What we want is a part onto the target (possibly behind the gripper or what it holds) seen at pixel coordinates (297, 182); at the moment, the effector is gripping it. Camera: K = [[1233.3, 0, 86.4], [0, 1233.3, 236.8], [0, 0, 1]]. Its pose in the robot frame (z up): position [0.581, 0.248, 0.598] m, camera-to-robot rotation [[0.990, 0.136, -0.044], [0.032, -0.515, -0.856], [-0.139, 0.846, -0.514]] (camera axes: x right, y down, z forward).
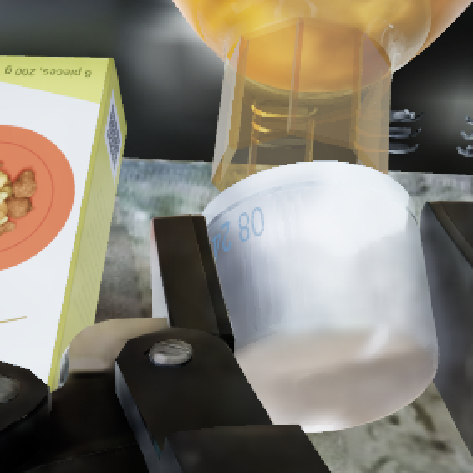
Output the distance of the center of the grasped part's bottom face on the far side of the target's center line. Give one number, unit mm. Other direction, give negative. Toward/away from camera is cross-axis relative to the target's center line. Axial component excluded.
-4

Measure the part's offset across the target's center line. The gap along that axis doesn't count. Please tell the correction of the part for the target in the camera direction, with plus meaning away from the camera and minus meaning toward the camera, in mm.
+4 mm

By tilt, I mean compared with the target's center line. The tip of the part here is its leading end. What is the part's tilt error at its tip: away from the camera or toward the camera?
The tip is off by 3.7° away from the camera.

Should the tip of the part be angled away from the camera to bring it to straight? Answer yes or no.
no
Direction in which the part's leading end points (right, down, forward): [-0.01, -0.81, 0.59]
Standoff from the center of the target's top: 11 mm

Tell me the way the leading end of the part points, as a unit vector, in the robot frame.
[-0.14, -0.09, -0.99]
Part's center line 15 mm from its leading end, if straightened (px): (298, 325)

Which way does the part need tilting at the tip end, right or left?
Right

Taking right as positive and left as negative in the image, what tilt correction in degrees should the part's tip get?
8.8°
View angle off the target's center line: 55.5°
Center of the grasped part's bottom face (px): (303, 230)

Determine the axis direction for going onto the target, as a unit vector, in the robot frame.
[0.00, 0.00, -1.00]

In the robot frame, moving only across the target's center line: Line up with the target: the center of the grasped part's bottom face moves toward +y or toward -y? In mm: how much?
4 mm -y
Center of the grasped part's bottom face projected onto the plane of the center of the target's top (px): (307, 168)

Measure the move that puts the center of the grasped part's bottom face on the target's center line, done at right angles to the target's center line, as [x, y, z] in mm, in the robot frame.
[-0.7, -4.0, 0.0]
